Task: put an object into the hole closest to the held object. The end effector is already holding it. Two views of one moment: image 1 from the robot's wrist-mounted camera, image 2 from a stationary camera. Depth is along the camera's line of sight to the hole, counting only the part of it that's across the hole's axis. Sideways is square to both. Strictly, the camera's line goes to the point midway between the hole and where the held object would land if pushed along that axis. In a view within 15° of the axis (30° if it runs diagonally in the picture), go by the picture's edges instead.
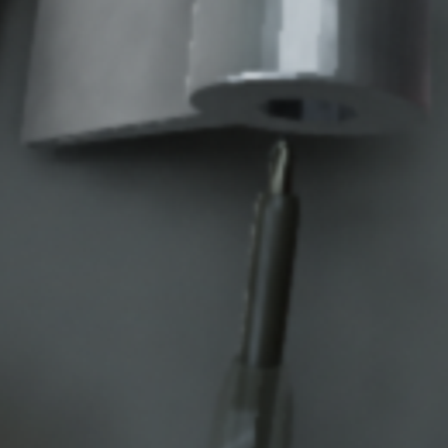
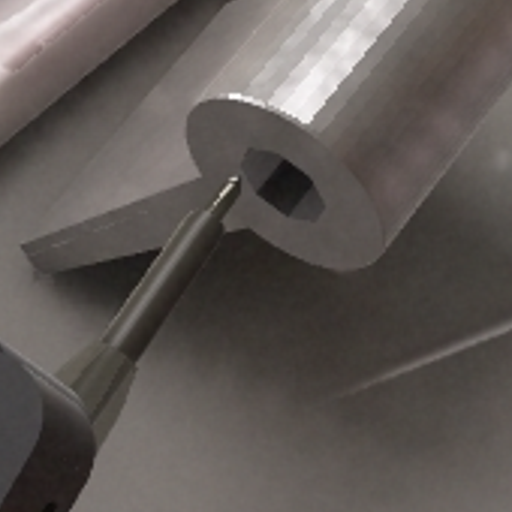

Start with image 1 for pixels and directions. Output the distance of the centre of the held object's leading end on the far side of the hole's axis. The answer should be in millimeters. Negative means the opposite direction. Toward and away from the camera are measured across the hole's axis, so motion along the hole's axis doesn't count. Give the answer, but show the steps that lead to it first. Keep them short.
Image 1: leading end at [286, 128], hole at [307, 111]
Image 2: leading end at [243, 170], hole at [282, 185]
Let g be the gap along the axis, d the offset away from image 1's camera, and s the offset to the right in image 1
s ≈ -2.5 mm
In image 1 it looks 2.4 mm out along the axis: 0.97 g + 0.22 d = 2.4
In image 2 it looks -5.1 mm across the axis (right is positive): 0.54 d + 0.84 s = -5.1
Solving: g = 3.7 mm, d = -5.6 mm
Answer: -5.6

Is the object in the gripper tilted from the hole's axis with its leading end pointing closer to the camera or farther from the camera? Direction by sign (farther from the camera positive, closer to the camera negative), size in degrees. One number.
-11

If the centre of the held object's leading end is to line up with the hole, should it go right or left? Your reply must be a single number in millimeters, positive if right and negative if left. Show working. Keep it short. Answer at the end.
Leading end at [286, 128], hole at [307, 111]
Gap along the axis ≈ 3.7 mm
Pushed straight in, it lands at [288, 99]
Its miss has a component of 19.5 px left
Scale that way ≈ 7.87 px/mm
Offset = 19.5 / 7.87 = 2.5 mm
Answer: 2.5
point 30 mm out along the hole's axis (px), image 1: [289, 339]
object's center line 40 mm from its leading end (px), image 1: [252, 428]
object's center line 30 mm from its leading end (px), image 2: [115, 355]
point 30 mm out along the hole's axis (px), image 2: [151, 347]
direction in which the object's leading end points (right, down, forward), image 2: [0.54, -0.77, 0.35]
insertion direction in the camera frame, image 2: [0.55, -0.66, 0.51]
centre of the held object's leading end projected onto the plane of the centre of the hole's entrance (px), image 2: [259, 151]

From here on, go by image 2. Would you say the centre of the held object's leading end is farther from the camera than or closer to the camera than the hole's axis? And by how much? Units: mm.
closer, 3.3 mm

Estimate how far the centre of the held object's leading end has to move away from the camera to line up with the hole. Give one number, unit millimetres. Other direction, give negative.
3.3
